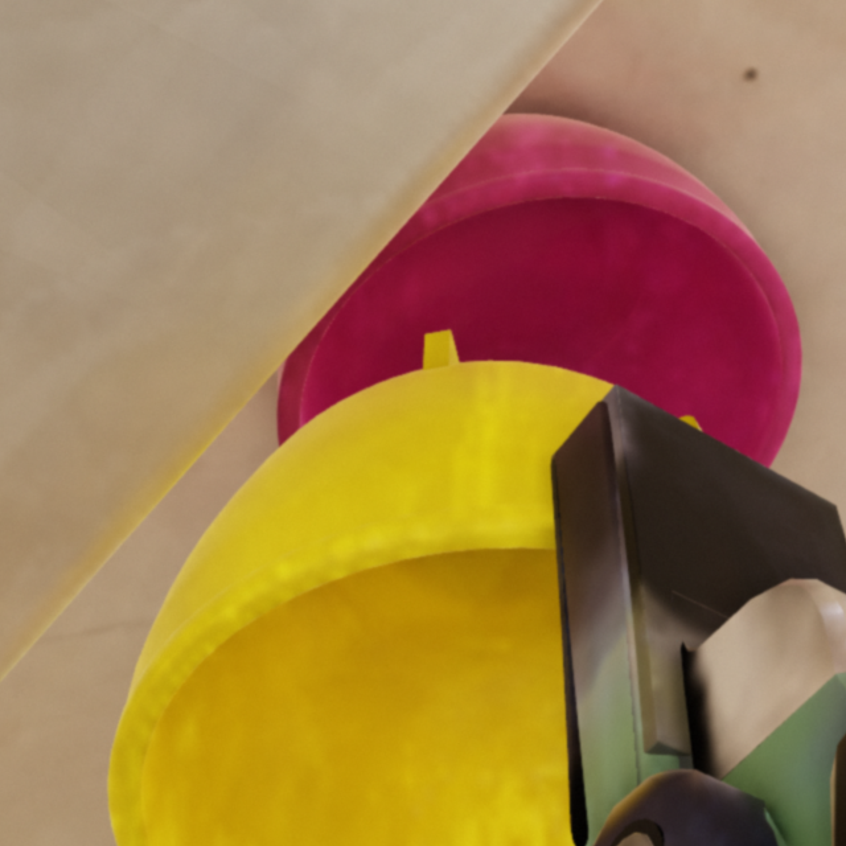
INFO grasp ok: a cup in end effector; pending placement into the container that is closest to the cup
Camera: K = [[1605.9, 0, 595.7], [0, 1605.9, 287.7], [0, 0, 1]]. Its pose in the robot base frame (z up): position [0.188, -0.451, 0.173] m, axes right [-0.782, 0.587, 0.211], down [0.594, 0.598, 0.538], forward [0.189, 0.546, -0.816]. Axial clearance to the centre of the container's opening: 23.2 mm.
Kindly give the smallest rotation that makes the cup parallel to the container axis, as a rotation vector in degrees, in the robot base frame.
[-4, -6, 0]
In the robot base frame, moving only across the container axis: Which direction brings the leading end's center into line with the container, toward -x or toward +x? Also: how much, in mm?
4 mm -x
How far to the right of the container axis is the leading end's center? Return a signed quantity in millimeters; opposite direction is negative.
-9
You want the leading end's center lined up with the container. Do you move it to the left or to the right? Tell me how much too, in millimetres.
9 mm right
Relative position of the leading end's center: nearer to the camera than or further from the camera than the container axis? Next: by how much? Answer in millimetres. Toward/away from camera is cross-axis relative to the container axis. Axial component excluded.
9 mm nearer
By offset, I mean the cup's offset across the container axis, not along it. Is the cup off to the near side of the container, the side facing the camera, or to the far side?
near
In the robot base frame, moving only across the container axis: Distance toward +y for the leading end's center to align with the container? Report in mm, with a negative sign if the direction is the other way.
12
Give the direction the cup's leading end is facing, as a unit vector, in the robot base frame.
[-0.10, 0.08, -0.99]
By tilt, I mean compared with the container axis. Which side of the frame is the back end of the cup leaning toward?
Left
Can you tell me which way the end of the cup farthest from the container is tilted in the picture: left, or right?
Left
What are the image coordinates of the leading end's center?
(487, 515)
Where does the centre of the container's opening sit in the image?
(549, 412)
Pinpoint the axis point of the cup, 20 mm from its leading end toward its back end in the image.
(493, 672)
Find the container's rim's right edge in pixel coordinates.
(784, 346)
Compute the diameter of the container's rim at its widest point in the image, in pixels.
492
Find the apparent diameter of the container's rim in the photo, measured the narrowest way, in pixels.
383
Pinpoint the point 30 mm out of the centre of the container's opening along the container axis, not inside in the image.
(608, 601)
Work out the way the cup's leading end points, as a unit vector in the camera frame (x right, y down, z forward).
[-0.08, -0.55, 0.83]
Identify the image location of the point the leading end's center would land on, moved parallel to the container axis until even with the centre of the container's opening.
(453, 373)
